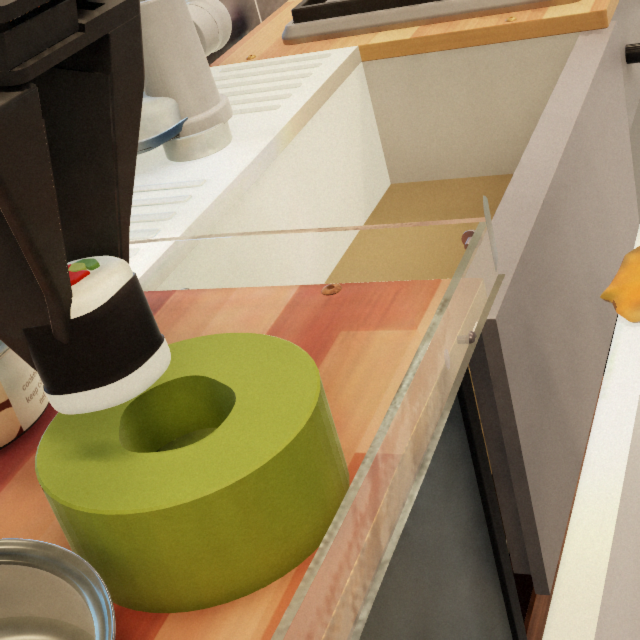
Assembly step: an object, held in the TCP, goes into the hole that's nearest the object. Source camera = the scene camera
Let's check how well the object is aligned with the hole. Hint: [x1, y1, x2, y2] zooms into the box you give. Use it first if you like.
[0, 210, 320, 530]
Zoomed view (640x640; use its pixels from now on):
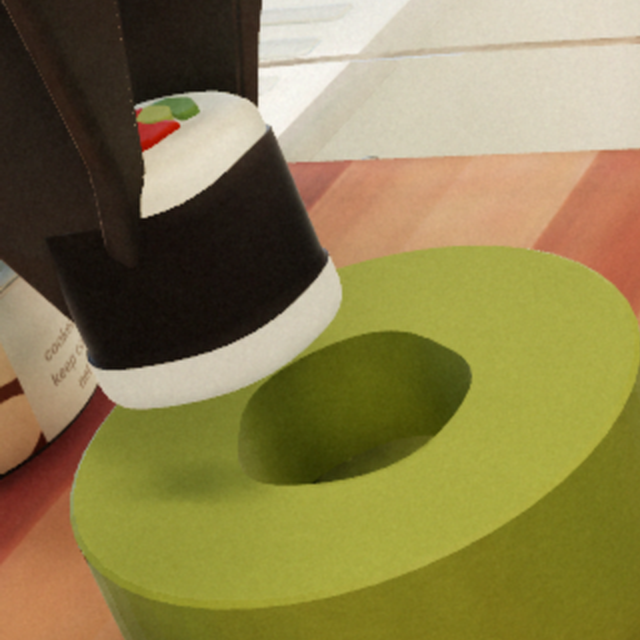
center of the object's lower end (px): (228, 341)
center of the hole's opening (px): (353, 404)
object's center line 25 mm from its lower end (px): (154, 175)
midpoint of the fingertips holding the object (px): (164, 278)
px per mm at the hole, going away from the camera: 3.7
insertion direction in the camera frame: [0.25, 0.84, 0.48]
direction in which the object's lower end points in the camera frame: [0.30, 0.87, 0.40]
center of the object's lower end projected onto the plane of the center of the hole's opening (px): (278, 461)

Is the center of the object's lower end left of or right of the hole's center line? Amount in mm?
left, 12 mm

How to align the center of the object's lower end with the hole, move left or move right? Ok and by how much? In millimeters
right, 12 mm

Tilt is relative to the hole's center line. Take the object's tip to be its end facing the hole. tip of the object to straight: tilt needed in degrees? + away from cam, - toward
+5°

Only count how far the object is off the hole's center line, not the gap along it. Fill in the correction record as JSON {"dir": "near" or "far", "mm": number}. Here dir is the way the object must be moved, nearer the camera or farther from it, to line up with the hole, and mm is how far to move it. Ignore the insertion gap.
{"dir": "far", "mm": 7}
